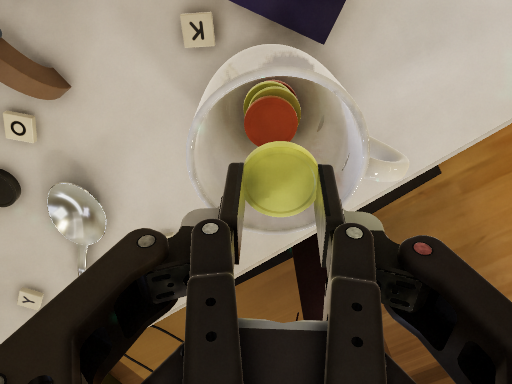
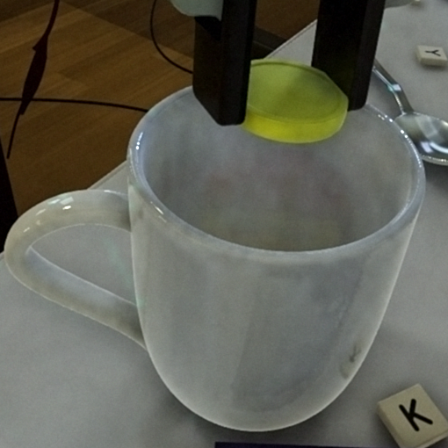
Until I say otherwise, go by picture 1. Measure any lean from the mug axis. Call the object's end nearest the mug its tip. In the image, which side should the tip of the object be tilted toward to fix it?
Left
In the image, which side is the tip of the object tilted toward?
Right
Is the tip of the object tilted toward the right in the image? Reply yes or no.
yes
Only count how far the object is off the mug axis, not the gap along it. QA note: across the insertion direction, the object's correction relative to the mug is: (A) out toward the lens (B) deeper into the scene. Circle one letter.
A
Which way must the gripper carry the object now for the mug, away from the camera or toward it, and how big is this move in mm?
Toward the camera, 0.7 mm.
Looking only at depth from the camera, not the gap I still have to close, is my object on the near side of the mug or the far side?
It's on the far side.
